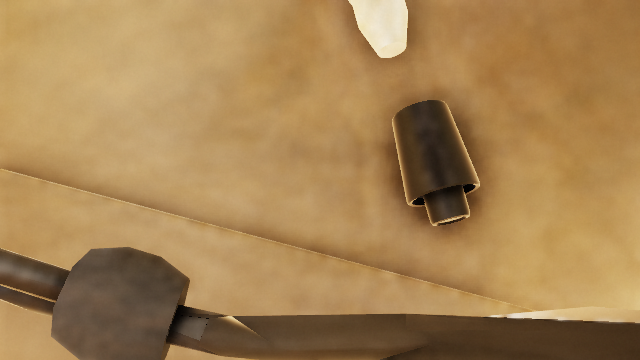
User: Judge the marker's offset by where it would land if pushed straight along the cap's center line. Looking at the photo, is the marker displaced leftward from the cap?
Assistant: Yes
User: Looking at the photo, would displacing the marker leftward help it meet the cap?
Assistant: No
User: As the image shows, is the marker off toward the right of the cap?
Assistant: No
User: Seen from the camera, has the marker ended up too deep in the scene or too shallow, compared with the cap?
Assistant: Too shallow
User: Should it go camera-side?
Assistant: No.
